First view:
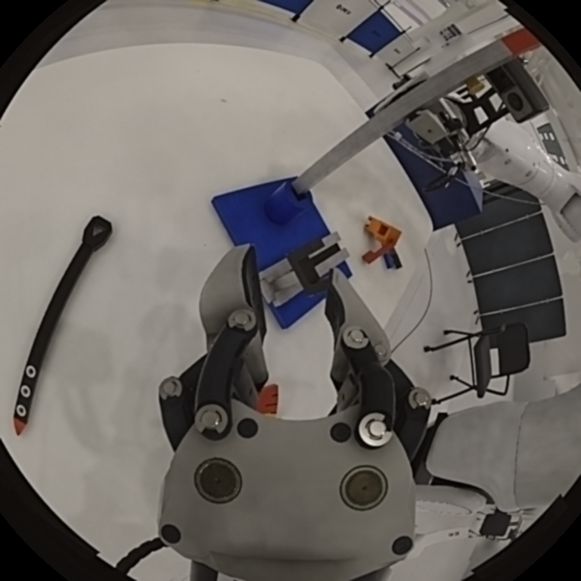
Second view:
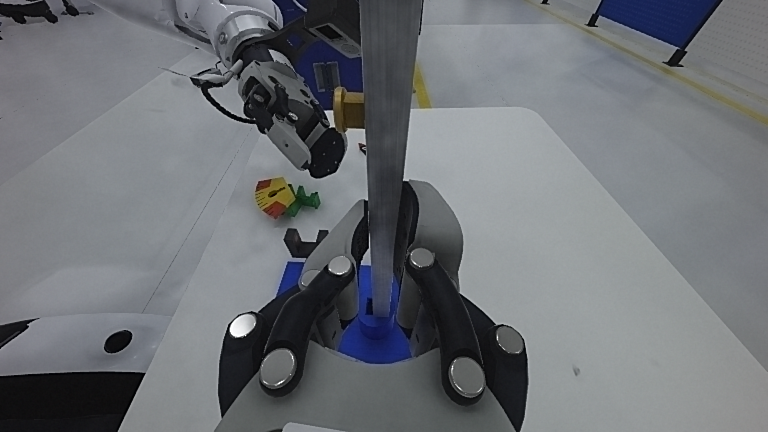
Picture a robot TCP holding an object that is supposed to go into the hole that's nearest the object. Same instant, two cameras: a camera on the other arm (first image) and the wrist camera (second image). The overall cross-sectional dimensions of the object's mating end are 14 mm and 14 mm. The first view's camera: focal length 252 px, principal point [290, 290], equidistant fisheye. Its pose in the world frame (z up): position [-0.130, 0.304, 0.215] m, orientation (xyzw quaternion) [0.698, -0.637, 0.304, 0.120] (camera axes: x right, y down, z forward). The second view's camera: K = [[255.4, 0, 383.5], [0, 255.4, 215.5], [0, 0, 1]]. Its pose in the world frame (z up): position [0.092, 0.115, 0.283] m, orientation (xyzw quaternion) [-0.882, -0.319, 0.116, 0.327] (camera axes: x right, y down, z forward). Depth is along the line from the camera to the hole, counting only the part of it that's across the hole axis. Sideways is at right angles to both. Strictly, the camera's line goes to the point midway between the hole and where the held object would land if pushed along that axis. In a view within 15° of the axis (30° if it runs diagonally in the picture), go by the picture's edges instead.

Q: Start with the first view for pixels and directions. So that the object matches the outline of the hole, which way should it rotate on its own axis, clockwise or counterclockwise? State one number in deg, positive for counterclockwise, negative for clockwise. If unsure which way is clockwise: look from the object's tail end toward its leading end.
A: -1
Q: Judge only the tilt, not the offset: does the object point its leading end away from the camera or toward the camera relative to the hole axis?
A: toward
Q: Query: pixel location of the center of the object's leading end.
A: [298, 187]
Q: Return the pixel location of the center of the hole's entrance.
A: [299, 193]
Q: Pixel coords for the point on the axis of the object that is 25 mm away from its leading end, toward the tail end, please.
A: [314, 174]
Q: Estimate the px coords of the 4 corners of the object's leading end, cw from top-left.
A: [290, 183], [299, 181], [306, 192], [298, 194]
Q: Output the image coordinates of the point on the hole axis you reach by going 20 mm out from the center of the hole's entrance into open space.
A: [312, 183]
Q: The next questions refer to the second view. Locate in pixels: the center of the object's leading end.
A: [381, 309]
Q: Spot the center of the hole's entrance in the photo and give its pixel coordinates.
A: [375, 306]
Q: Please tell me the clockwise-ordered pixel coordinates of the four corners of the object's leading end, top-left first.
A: [373, 301], [389, 301], [388, 317], [373, 316]
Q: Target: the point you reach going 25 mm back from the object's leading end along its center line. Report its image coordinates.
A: [381, 298]
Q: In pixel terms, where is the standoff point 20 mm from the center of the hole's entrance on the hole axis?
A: [374, 297]
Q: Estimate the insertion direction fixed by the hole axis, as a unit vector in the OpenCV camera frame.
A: [0.00, 0.65, 0.76]
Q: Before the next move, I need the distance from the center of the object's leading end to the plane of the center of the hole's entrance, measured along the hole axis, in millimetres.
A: 0.9
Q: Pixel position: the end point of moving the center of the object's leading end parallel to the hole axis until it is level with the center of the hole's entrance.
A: [381, 309]
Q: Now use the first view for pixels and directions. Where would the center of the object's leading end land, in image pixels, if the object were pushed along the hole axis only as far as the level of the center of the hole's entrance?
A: [298, 188]
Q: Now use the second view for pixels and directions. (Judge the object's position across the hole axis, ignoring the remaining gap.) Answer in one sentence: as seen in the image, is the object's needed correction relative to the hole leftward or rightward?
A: Its needed correction is leftward.
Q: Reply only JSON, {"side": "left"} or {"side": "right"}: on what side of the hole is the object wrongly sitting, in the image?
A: {"side": "right"}
